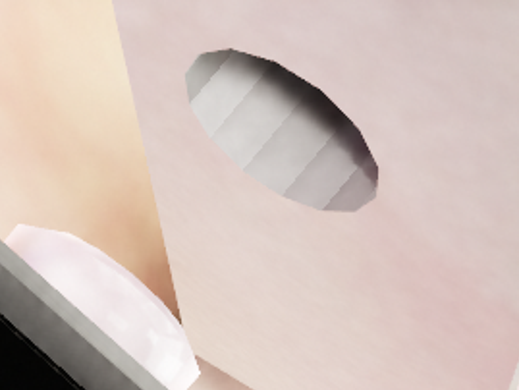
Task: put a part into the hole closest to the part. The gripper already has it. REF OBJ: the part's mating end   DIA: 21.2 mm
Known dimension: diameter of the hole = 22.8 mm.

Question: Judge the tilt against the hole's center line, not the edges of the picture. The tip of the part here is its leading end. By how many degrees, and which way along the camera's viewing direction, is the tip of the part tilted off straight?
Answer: 4° toward the camera

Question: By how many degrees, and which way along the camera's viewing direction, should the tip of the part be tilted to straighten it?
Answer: 4° away from the camera

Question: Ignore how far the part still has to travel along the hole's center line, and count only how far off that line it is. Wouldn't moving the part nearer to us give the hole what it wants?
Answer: No

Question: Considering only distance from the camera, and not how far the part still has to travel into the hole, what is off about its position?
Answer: It is too close to the camera
